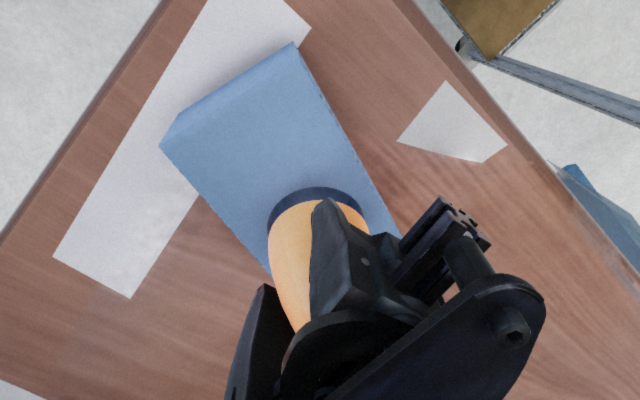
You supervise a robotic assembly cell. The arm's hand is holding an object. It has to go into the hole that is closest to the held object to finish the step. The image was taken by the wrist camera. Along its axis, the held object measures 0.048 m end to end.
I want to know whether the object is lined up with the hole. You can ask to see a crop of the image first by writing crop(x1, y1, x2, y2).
crop(220, 140, 400, 320)
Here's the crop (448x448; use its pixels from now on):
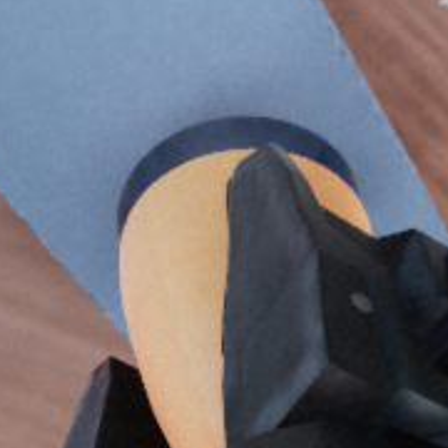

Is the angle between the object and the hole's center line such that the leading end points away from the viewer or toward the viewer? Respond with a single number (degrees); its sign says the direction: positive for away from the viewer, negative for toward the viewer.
-0.7

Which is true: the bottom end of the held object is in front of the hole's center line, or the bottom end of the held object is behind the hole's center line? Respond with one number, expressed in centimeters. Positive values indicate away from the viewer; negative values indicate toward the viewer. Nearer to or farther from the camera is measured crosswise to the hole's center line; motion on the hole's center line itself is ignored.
-0.4

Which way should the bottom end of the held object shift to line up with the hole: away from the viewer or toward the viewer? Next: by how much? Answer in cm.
0.4 cm away

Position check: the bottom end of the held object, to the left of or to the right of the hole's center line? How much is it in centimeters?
0.0 cm
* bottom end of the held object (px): (245, 249)
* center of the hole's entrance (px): (240, 221)
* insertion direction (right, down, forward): [-0.12, -0.49, 0.86]
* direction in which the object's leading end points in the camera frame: [-0.10, -0.51, 0.86]
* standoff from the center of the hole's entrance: 1.3 cm
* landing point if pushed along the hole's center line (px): (236, 202)
